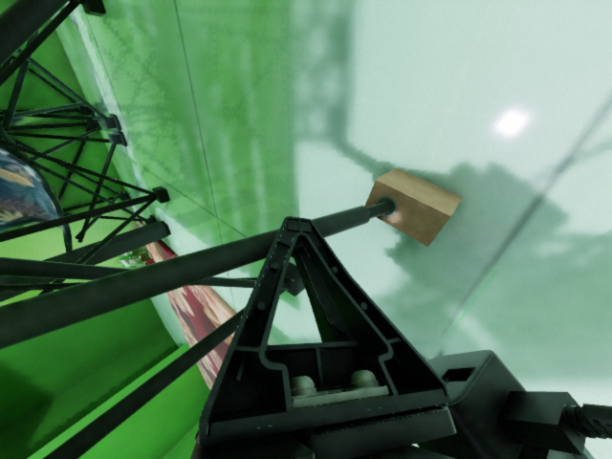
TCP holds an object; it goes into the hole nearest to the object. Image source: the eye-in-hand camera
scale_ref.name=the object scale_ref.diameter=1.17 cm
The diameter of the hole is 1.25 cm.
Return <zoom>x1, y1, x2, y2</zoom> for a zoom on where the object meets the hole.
<zoom>340, 160, 440, 260</zoom>
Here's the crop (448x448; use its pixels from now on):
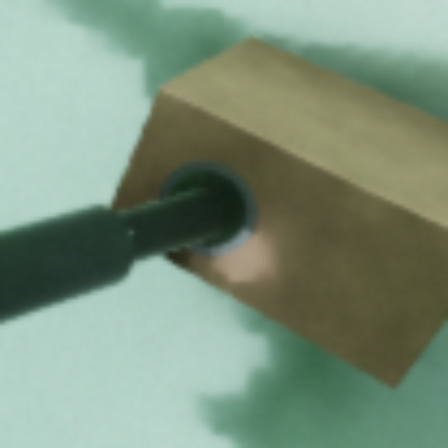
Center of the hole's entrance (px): [206, 209]
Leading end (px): [206, 213]
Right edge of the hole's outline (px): [246, 220]
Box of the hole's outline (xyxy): [167, 171, 246, 246]
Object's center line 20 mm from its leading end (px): [117, 240]
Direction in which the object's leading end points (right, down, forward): [0.82, -0.25, 0.51]
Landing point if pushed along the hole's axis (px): [215, 206]
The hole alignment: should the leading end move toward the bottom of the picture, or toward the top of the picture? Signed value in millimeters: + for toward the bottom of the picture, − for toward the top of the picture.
0.9
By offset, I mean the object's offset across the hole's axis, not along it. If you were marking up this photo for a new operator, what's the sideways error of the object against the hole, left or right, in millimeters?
Right, 1.3 mm
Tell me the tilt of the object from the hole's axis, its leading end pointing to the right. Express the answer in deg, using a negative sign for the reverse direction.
14.8
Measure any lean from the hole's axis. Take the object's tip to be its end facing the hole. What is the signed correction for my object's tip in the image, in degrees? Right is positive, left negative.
-14.8°
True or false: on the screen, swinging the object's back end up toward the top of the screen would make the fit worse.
True
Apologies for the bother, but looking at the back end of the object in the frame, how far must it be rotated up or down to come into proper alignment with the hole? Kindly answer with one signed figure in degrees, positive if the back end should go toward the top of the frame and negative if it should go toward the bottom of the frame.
-3.0°
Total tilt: 15.1°
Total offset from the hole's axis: 1.6 mm
